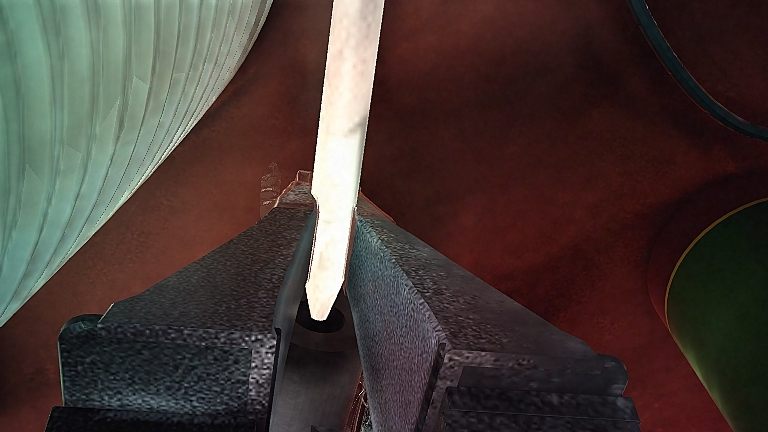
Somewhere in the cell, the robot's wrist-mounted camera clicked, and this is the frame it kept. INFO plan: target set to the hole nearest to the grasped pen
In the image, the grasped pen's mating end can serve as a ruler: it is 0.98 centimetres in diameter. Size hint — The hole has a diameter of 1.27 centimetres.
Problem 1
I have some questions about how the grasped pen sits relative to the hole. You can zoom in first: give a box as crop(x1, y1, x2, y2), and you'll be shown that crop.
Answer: crop(260, 200, 480, 420)
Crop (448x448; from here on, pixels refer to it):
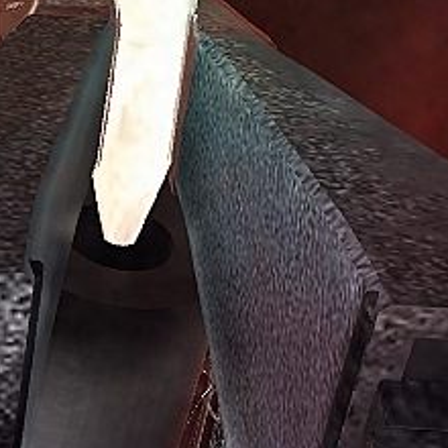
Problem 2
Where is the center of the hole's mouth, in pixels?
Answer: [118, 236]
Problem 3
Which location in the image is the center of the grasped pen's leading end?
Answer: [119, 237]
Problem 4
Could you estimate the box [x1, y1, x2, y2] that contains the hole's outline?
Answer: [63, 203, 174, 271]
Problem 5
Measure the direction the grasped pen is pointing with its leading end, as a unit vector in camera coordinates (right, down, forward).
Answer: [-0.14, 0.93, 0.34]
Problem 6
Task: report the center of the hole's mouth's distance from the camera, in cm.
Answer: 19.9 cm
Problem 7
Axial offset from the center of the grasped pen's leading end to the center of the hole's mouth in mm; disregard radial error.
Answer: 3.3 mm
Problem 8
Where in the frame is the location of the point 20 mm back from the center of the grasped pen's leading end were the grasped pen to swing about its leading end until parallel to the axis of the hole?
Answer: [159, 82]
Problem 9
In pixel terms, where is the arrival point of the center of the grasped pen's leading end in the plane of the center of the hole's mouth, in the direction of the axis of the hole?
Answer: [113, 262]
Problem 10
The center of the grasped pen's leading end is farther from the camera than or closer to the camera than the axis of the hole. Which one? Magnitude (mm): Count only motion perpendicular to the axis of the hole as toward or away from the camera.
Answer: Closer, 5.1 mm
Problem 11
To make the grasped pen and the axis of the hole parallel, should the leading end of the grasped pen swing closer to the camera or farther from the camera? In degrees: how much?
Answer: Farther, 7°
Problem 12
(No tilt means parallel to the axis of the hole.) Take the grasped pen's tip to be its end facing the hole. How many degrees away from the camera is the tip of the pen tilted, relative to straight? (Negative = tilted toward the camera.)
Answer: -7°
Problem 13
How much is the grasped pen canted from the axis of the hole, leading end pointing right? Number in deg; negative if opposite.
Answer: 6
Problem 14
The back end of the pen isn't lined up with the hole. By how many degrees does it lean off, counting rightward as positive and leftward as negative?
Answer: -6°
